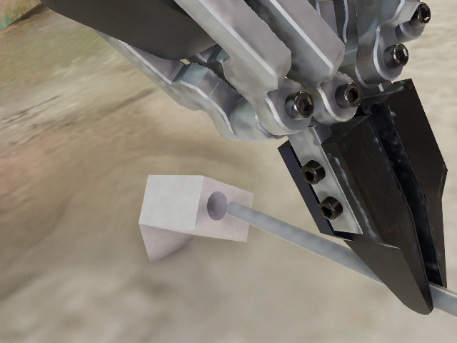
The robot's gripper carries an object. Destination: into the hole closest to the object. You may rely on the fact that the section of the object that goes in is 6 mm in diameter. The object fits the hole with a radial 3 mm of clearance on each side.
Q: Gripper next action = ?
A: Swing the object's tail end 13 degrees up in the image and 6 degrees away from the camera, pivoting on its leading end. Move the object 5.2 mm toward the camera. Then slide it straight in.

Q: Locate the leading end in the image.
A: x=230, y=207

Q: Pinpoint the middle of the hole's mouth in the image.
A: x=217, y=205

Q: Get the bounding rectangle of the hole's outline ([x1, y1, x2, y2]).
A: [206, 191, 227, 220]

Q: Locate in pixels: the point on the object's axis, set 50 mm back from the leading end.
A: x=329, y=250

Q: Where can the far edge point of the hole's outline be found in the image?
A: x=227, y=206

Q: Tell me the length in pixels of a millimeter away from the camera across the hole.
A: 1.7

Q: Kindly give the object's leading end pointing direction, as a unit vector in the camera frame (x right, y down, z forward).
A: [-0.64, -0.22, 0.74]

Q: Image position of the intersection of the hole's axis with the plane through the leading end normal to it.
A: x=221, y=206

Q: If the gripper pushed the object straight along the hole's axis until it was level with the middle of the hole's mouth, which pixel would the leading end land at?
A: x=226, y=206
